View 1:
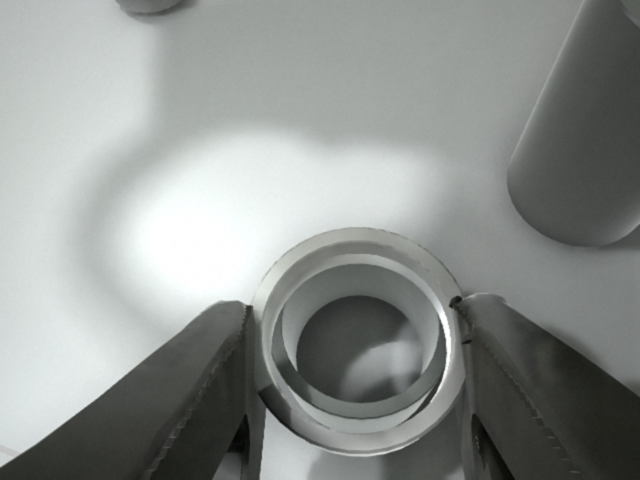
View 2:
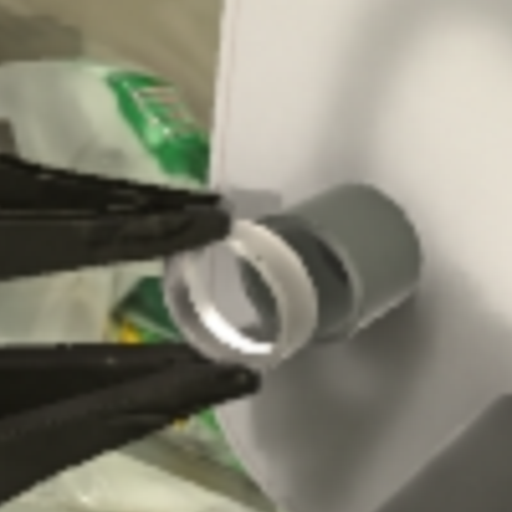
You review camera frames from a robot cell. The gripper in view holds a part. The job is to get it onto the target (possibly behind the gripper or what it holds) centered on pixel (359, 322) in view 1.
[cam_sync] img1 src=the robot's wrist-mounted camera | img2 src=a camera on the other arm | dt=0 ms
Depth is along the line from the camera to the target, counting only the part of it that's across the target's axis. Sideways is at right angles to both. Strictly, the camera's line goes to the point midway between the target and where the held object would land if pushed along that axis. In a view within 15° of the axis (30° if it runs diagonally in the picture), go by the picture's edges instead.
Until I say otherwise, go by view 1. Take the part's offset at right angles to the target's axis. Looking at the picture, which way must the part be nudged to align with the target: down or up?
Up
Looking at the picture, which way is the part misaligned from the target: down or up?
Down
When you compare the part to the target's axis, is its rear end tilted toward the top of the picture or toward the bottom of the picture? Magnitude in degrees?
down, 1 deg
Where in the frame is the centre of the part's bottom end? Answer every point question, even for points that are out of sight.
(358, 346)
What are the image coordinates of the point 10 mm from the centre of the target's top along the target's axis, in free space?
(360, 300)
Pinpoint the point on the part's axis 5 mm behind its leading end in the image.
(357, 337)
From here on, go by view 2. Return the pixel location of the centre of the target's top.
(299, 281)
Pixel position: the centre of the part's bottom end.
(254, 289)
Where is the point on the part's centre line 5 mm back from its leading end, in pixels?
(235, 298)
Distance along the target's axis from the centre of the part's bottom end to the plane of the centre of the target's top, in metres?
0.0062 m
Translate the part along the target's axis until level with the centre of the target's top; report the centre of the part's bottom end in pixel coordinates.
(275, 277)
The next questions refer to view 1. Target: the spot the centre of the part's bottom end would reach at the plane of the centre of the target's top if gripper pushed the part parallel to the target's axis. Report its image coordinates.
(358, 356)
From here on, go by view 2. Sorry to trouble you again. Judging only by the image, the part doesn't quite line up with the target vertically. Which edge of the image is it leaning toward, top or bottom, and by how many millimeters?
Top, 2.7 mm
